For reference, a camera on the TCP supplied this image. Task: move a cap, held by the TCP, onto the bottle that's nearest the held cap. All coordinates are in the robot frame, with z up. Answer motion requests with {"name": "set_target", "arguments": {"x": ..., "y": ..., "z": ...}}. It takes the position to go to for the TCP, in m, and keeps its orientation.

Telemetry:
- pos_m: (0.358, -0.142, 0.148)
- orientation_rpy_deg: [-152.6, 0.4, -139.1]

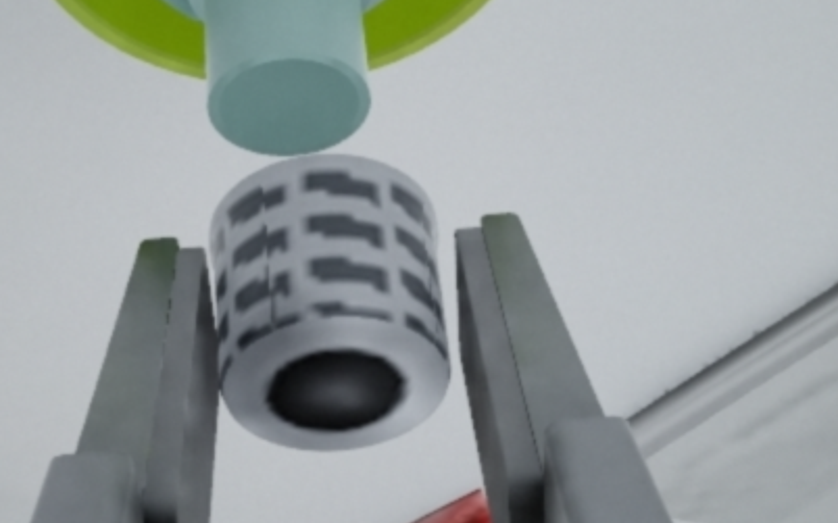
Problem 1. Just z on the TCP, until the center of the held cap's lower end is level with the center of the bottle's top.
{"name": "set_target", "arguments": {"x": 0.358, "y": -0.142, "z": 0.133}}
